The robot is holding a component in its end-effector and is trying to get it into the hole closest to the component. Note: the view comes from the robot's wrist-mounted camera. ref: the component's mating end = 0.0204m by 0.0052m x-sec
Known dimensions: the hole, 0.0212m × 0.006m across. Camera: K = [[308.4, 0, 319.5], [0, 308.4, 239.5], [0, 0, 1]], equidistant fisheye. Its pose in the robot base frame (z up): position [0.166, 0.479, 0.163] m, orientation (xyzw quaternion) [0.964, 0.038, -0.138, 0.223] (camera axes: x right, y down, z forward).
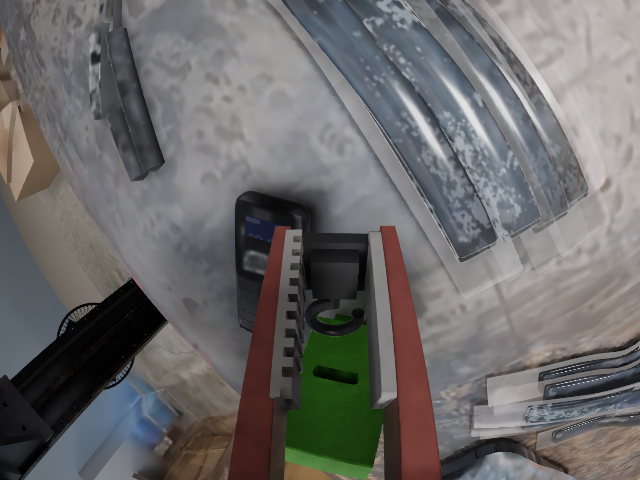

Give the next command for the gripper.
Tilt the component's back end 2.0 degrees farther from the camera, pivoting on its leading end. Twist it 12.7 degrees clockwise, as seen from its back end. Move the component 1 mm farther from the camera. Then guide it straight in.
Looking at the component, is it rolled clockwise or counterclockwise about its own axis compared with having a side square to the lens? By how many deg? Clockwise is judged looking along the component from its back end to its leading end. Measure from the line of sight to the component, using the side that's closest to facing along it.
1.0 degrees clockwise
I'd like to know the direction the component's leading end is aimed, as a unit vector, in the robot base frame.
[-0.03, -0.97, -0.24]
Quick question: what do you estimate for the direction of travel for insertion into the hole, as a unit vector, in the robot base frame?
[0.00, -0.98, -0.21]
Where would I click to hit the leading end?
(334, 334)
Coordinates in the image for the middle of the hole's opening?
(335, 375)
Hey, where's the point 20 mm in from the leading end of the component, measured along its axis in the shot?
(334, 298)
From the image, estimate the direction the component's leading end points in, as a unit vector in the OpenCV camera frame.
[0.03, 0.77, 0.64]
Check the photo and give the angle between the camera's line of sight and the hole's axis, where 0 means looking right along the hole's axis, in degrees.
27.1
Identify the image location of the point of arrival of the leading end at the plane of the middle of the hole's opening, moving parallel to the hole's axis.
(335, 376)
